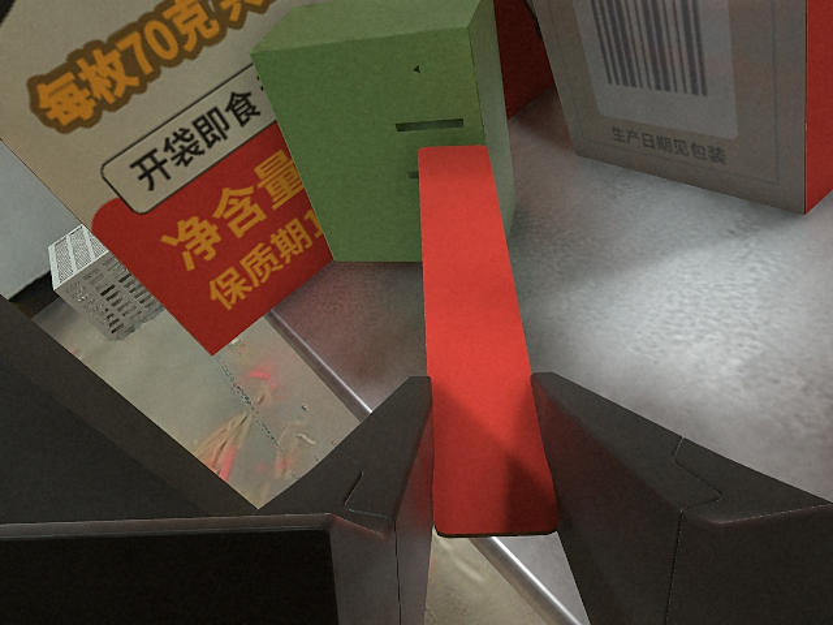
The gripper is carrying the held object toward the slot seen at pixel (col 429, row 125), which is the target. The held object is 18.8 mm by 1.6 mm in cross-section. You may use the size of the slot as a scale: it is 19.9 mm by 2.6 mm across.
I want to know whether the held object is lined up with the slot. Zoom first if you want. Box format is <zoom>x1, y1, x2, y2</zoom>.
<zoom>330, 30, 640, 340</zoom>
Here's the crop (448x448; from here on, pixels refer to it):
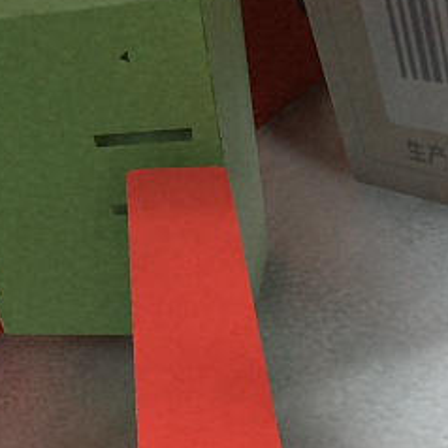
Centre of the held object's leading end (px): (176,171)
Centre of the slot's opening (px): (142,137)
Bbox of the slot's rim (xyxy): [92, 127, 193, 147]
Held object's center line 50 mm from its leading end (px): (197,355)
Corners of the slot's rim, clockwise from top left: (92,135), (191,127), (193,140), (96,147)
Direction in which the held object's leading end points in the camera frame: [-0.02, -0.73, 0.68]
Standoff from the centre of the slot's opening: 8 mm
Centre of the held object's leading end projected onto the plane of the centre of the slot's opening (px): (184,149)

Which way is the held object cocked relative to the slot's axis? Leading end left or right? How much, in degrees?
Left, 14 deg

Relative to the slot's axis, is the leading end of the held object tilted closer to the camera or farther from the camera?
Farther

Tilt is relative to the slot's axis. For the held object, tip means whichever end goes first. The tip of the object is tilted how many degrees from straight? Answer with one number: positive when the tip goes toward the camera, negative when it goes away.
-6°

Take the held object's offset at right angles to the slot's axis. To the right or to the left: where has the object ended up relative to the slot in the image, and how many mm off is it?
To the right, 8 mm

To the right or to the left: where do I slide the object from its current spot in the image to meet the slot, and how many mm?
To the left, 8 mm

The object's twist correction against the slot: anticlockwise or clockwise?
The twist correction is anticlockwise.

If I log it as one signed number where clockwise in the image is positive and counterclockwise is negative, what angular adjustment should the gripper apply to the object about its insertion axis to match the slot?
-11°
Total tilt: 15 deg
